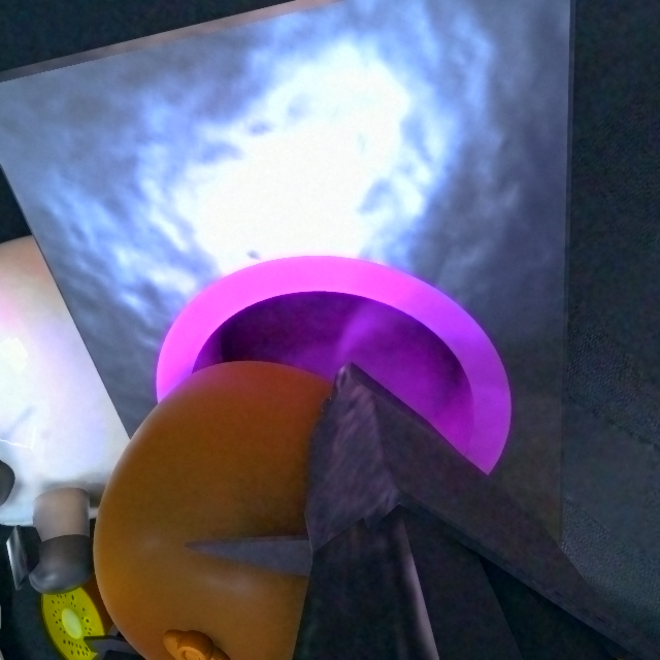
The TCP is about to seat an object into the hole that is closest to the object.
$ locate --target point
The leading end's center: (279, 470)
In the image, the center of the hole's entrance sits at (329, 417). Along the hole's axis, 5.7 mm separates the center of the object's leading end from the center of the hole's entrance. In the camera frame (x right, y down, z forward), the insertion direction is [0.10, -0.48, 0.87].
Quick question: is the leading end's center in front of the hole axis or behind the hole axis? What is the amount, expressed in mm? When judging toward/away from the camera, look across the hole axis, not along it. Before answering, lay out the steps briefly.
Leading end at (279, 470), hole at (329, 417)
Gap along the axis ≈ 5.7 mm
Pushed straight in, it lands at (285, 448)
Its miss has a component of 39.2 px away from the viewer
Scale that way ≈ 4.3 px/mm
Offset = 39.2 / 4.3 = 9.1 mm
Final answer: 9.1 mm behind
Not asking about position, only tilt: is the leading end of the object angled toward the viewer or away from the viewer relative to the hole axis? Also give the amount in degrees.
1° away
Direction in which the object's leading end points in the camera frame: [0.22, -0.43, 0.88]
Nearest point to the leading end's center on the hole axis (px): (325, 438)
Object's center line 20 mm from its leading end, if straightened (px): (253, 573)
